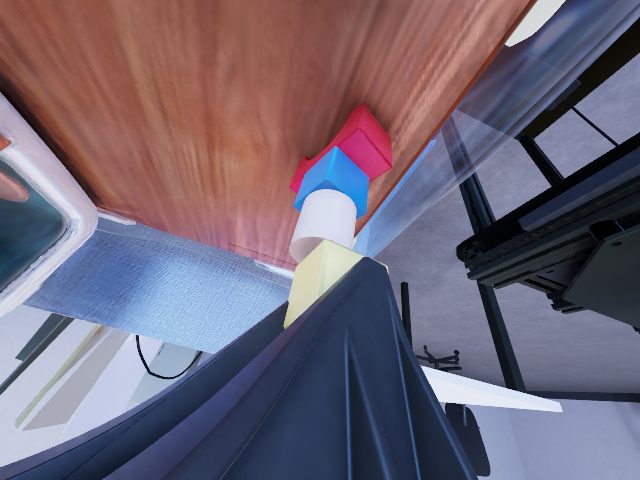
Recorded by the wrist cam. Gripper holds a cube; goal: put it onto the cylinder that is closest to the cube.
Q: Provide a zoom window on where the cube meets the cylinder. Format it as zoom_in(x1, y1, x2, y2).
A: zoom_in(230, 170, 440, 380)
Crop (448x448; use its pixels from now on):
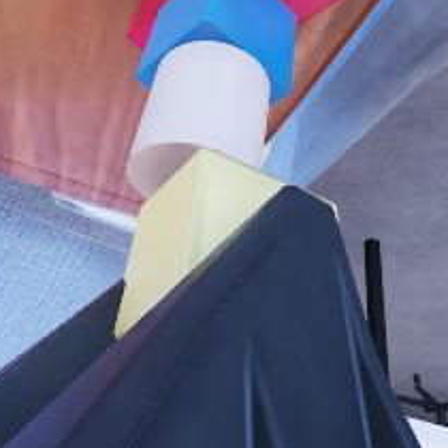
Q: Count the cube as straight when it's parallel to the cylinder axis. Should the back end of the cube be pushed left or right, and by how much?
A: Left, 3°
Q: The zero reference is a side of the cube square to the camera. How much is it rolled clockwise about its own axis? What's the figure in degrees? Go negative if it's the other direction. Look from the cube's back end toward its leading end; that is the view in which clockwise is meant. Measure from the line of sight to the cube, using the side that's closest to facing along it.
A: 30
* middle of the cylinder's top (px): (191, 184)
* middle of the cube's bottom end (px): (233, 205)
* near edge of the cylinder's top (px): (195, 143)
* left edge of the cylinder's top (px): (125, 172)
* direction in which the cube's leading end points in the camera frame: [0.13, -0.79, 0.60]
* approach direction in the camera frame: [0.18, -0.78, 0.59]
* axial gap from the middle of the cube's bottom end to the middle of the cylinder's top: 3 mm
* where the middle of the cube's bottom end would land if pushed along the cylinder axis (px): (235, 191)
